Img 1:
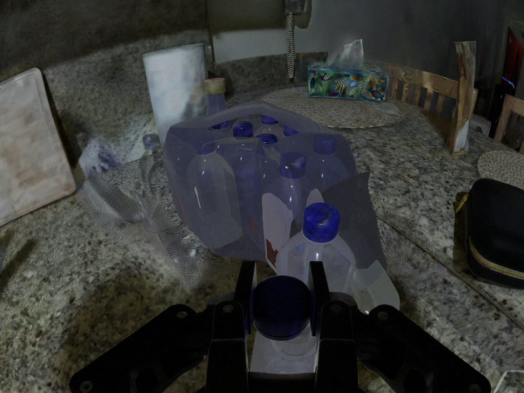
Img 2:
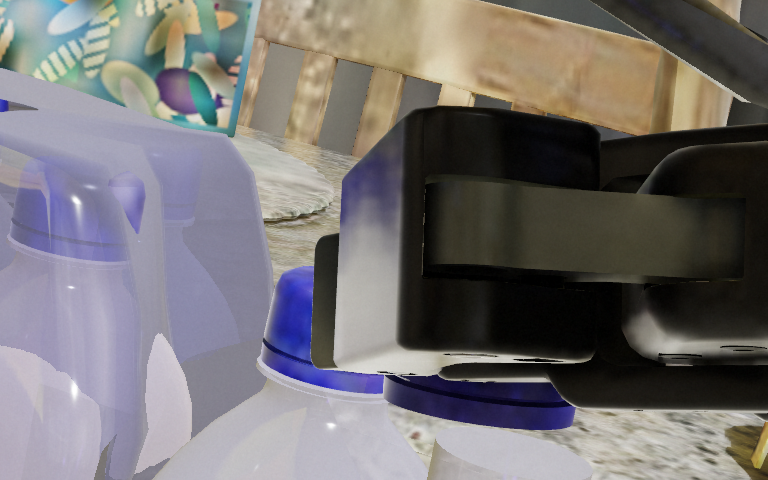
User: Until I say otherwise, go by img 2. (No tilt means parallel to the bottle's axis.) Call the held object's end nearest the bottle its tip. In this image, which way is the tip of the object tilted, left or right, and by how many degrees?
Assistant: Right, 4 degrees
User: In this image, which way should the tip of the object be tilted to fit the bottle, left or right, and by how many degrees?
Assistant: Left, 4 degrees
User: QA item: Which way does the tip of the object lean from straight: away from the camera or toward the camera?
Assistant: The tip leans 5° toward the camera.
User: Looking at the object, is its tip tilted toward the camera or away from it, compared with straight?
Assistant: toward
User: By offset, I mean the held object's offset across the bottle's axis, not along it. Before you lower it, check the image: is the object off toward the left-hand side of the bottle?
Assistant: Yes
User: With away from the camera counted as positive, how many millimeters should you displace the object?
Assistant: 5 mm
